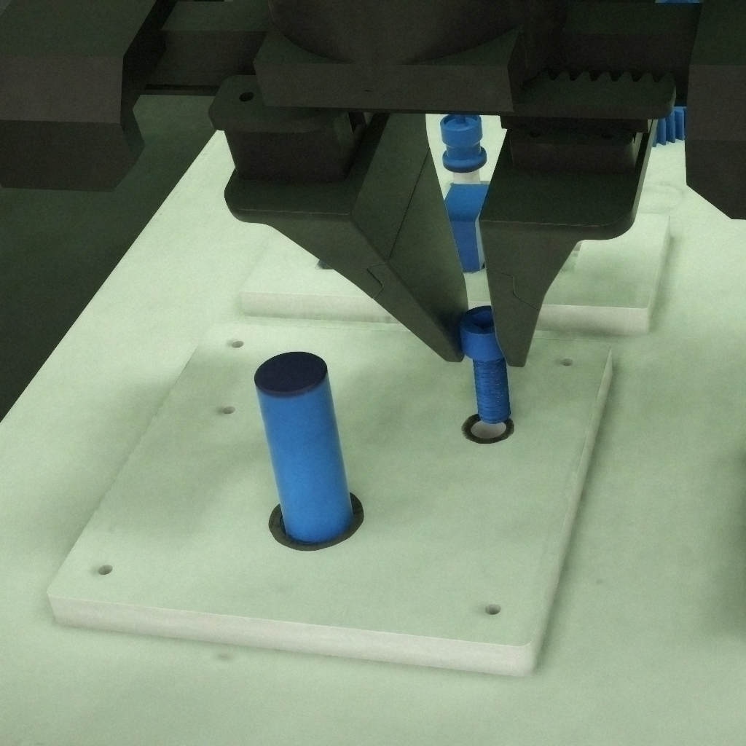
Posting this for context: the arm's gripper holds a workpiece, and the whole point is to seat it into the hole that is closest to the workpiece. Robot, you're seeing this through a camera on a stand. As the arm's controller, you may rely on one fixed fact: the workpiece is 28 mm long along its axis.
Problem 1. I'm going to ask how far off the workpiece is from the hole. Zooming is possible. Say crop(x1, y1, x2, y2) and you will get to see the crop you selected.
crop(440, 310, 610, 480)
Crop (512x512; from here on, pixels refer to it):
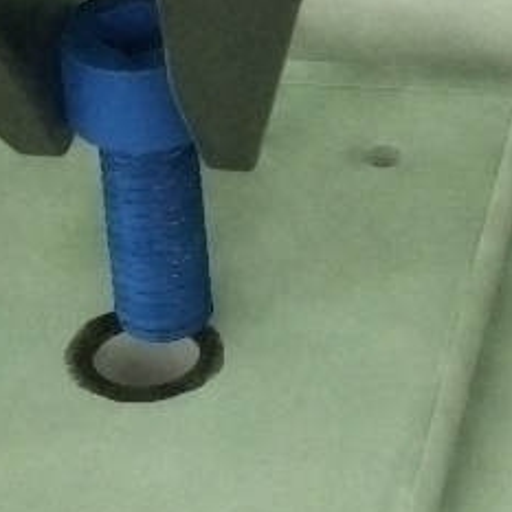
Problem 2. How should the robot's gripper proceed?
Shift the workpiece 1.8 mm left and 3.5 mm closer to the camera. Then push it straight in.
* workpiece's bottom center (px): [164, 312]
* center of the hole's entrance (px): [145, 353]
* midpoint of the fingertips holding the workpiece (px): [132, 132]
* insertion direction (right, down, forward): [0.13, 0.81, 0.57]
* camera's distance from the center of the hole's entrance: 38.5 cm
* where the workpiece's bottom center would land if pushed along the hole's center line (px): [165, 324]
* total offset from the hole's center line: 4.0 mm
